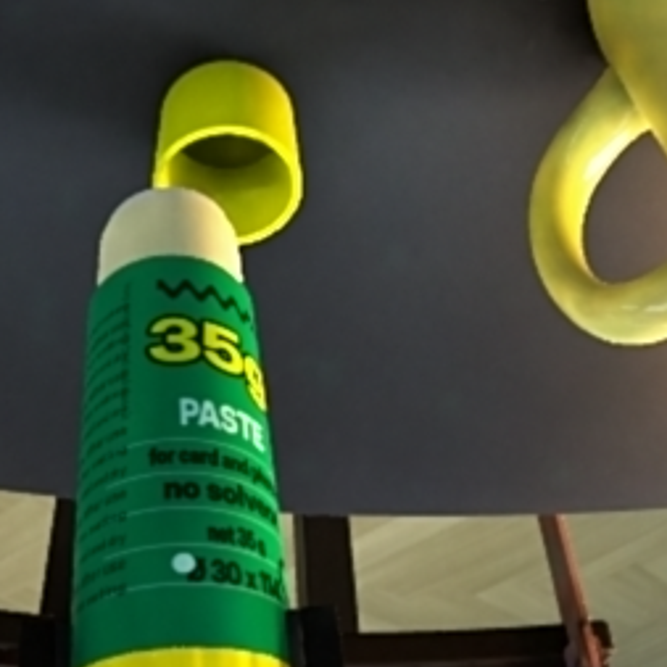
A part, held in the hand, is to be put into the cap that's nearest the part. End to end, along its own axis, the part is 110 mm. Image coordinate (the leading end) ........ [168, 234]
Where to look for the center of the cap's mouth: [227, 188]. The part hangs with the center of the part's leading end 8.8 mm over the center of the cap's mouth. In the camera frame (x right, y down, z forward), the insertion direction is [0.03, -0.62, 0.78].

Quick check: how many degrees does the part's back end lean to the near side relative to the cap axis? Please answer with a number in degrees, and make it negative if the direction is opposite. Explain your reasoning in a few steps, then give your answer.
If it were straight, the part would be seen about 40° from end-on
It's seen about 39° from end-on
Its back end leans 40 - 39 = 1° to the near side, so its leading end points to the far side
Answer: 1
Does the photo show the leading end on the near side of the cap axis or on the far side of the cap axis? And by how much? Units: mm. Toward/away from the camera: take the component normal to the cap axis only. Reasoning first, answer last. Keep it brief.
Leading end at [168, 234], cap at [227, 188]
Gap along the axis ≈ 8.8 mm
Pushed straight in, it lands at [170, 207]
Its miss has a component of 20.9 px to the far side
Scale that way ≈ 3.79 px/mm
Offset = 20.9 / 3.79 = 5.5 mm
Answer: 5.5 mm to the far side
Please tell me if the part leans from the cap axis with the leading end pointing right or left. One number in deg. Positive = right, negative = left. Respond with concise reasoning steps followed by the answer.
Leading end at [168, 234]
50 mm back along its center line: [174, 431]
If it were straight, that would be at [152, 434]
The difference has a component of 21.4 px right
At about 6.25 px/mm, that's 21.4 / 6.25 = 3.4 mm
Its back end leans asin(3.4 / 50) = 4° that way, so its leading end points left
Answer: -4
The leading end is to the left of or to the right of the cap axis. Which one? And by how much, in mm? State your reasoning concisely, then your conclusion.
Leading end at [168, 234], cap at [227, 188]
Gap along the axis ≈ 8.8 mm
Pushed straight in, it lands at [170, 207]
Its miss has a component of 56.2 px left
Scale that way ≈ 4.79 px/mm
Offset = 56.2 / 4.79 = 11.7 mm
Answer: 11.7 mm left
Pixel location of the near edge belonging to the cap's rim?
[230, 132]
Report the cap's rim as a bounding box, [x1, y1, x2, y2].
[160, 132, 293, 239]
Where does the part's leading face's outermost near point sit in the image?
[168, 184]
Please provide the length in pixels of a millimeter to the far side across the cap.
3.9
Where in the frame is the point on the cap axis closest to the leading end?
[227, 215]
